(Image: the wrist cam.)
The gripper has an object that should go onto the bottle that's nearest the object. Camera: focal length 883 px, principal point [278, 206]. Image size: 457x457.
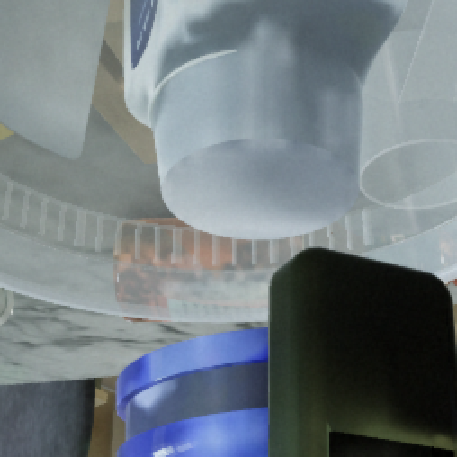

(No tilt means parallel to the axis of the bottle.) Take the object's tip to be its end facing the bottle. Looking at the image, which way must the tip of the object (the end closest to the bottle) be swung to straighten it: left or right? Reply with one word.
right
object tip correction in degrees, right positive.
2.8
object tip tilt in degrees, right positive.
-2.8
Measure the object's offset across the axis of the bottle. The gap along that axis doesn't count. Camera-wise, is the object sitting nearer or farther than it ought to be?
nearer
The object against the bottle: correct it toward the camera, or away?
away
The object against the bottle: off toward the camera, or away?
toward the camera
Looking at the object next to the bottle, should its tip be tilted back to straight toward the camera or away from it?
Its tip should be tilted back away from the camera.
